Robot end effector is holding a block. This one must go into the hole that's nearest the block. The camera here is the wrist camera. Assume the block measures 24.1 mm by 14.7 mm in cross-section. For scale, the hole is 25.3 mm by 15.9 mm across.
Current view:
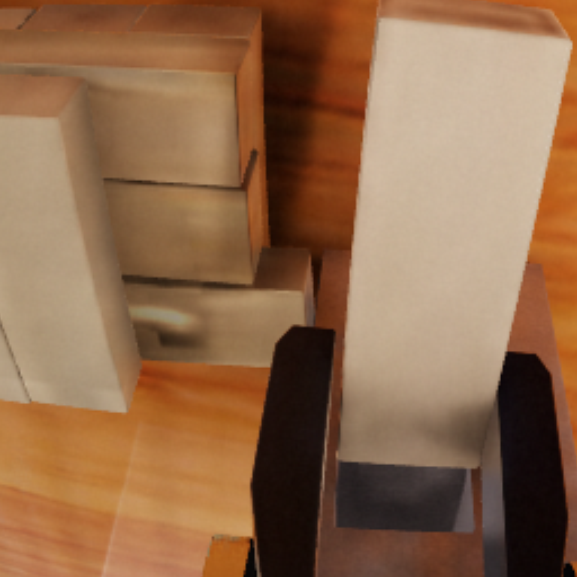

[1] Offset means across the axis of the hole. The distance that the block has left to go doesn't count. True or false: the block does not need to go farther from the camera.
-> True
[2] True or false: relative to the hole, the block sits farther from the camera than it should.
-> True
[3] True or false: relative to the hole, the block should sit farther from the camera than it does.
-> False
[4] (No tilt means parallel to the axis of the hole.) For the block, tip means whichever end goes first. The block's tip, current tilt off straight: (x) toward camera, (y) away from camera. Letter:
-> x
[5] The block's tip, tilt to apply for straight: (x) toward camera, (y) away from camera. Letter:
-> y
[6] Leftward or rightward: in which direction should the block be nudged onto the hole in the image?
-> Rightward
